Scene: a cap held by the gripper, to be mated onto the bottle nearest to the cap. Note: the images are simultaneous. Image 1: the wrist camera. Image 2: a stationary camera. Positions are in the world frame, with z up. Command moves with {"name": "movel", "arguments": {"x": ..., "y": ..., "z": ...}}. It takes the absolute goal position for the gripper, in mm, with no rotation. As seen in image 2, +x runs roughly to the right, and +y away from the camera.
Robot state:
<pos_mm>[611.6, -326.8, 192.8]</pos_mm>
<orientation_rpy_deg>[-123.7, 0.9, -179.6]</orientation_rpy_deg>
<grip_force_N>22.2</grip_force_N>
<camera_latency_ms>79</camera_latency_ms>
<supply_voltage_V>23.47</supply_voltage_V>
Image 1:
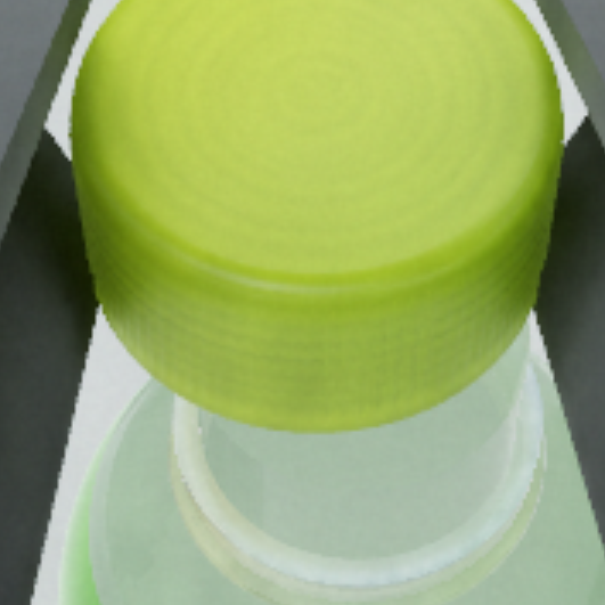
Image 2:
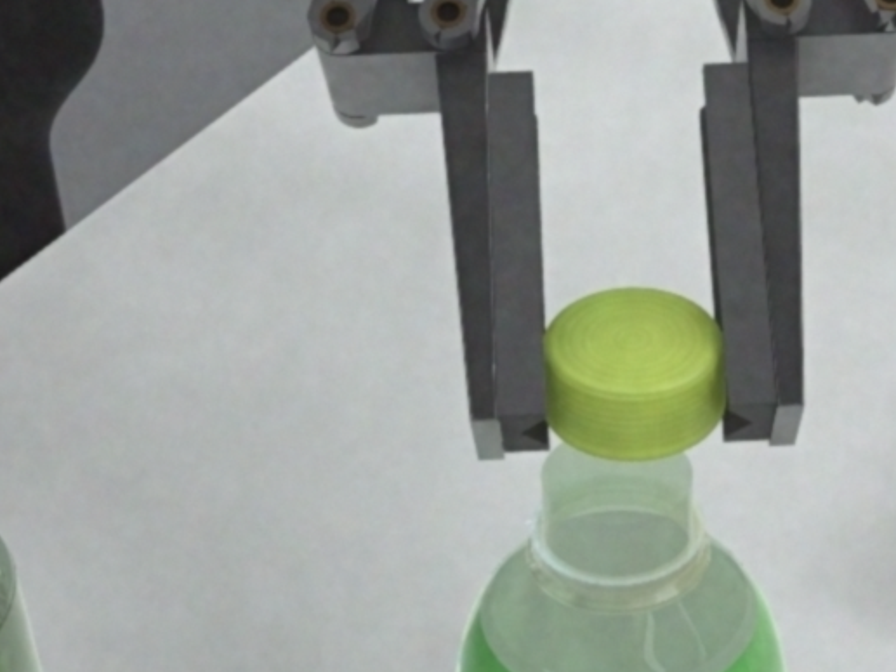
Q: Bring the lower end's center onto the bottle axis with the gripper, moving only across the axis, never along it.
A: {"name": "movel", "arguments": {"x": 608.6, "y": -328.5, "z": 192.8}}
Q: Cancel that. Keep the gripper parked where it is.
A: {"name": "movel", "arguments": {"x": 611.6, "y": -326.8, "z": 192.8}}
